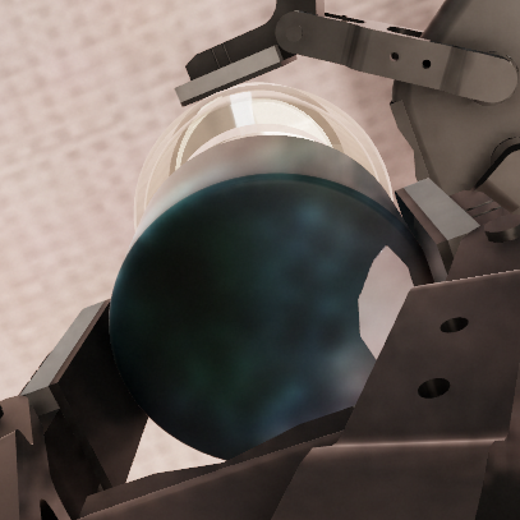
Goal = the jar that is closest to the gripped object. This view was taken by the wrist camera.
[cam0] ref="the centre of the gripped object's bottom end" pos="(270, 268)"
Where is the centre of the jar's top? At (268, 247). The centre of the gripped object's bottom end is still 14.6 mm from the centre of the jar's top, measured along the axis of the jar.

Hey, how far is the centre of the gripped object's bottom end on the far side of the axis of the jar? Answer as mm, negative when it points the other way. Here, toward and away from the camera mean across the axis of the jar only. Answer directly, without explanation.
0.8

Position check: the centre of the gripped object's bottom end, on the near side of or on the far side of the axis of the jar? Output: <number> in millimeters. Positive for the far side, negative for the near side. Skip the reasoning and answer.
0.8

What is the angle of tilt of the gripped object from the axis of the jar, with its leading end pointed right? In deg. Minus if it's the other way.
1.5

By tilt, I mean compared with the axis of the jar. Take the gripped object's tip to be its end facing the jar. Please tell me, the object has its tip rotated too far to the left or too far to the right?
Too far to the right.

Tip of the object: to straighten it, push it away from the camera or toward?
Away

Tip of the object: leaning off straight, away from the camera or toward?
Toward
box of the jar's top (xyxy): [153, 132, 383, 354]
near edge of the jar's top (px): (252, 131)
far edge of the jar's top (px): (283, 354)
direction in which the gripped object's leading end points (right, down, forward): [-0.01, -0.35, 0.94]
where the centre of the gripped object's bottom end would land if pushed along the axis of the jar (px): (268, 250)
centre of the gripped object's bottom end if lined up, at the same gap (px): (271, 264)
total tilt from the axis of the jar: 8.6 degrees
